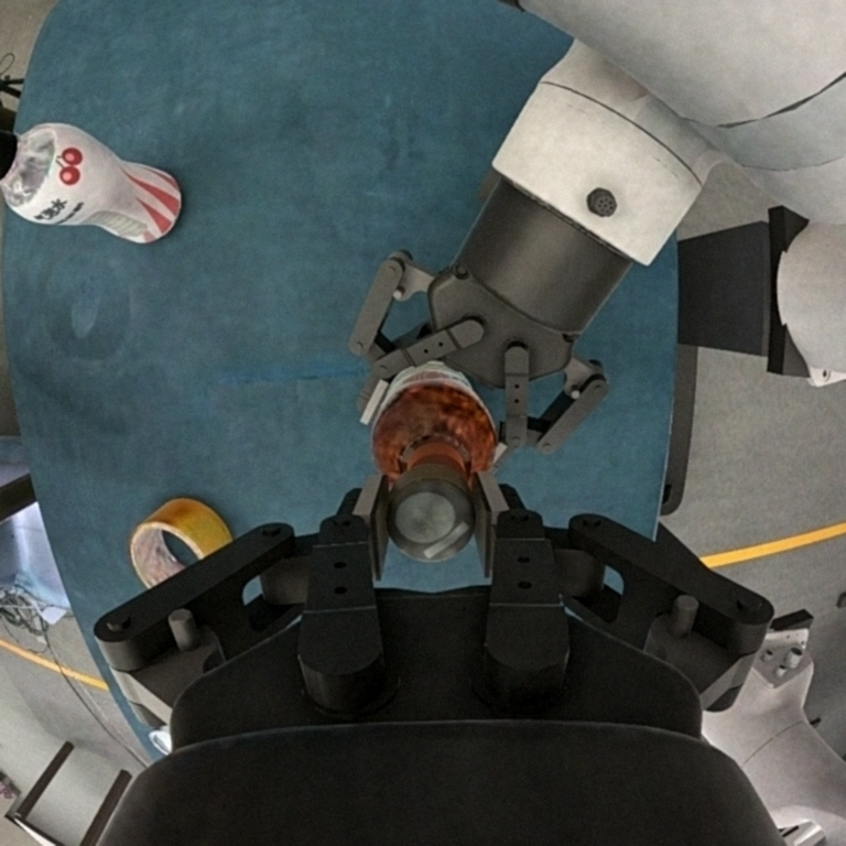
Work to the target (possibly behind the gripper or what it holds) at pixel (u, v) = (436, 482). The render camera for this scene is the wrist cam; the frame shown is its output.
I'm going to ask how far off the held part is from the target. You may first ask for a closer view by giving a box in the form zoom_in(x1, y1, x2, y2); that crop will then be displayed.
zoom_in(370, 420, 530, 580)
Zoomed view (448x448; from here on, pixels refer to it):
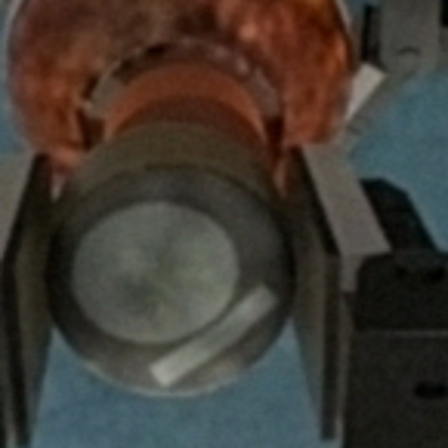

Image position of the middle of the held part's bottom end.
(169, 237)

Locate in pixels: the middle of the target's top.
(186, 176)

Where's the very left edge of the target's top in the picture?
(100, 181)

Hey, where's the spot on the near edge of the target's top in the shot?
(181, 94)

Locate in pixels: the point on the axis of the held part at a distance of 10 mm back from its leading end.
(170, 263)

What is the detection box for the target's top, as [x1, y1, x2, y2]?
[100, 94, 272, 253]

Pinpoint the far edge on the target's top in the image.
(191, 253)

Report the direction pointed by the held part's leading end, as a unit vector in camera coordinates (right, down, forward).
[0.00, -0.14, 0.99]

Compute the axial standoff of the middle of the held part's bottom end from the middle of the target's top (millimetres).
23

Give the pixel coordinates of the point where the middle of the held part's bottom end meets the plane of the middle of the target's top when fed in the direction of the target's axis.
(166, 174)

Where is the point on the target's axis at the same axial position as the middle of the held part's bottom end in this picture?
(192, 239)

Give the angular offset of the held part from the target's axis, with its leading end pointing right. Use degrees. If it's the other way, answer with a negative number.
0

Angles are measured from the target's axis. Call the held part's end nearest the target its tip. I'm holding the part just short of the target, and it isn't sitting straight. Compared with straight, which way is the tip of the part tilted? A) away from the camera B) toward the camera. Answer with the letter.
A

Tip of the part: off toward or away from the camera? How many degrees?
Away, 5°

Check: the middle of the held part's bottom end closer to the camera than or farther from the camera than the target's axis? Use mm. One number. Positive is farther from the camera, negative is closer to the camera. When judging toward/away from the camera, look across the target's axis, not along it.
0
